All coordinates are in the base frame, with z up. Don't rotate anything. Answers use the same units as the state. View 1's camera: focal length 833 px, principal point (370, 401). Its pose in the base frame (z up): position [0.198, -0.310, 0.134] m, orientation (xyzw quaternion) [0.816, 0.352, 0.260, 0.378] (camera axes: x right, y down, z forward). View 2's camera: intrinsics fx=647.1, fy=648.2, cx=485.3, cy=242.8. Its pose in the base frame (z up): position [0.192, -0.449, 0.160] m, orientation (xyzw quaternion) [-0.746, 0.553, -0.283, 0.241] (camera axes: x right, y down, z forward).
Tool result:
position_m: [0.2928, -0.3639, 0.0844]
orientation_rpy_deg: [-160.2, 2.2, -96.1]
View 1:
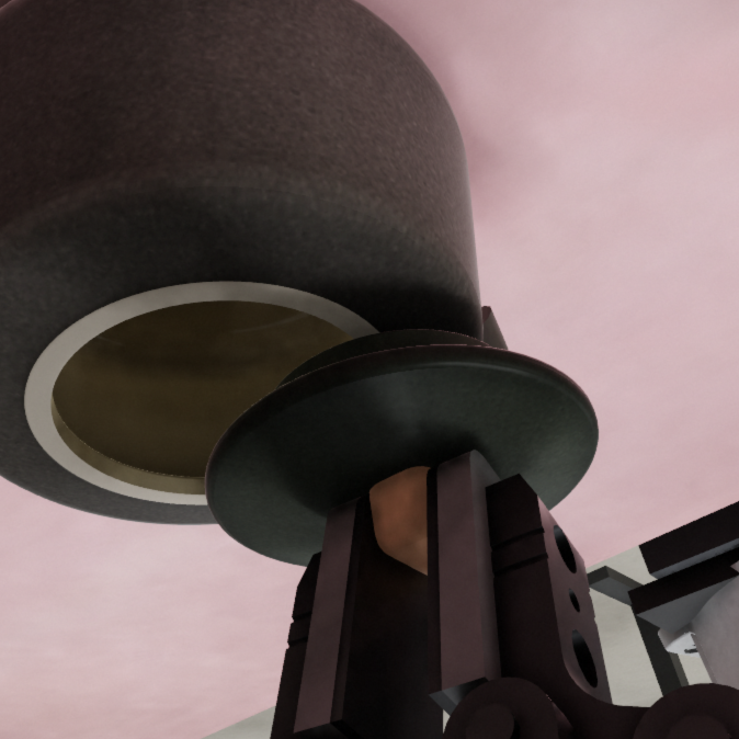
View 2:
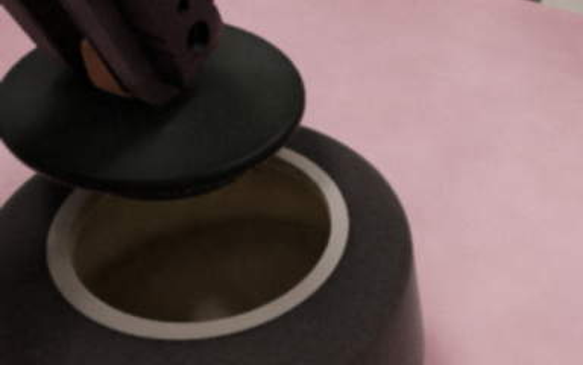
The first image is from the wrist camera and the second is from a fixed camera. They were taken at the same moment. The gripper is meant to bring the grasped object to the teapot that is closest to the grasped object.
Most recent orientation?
[-160.2, 2.2, -96.1]
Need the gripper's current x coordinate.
0.2928
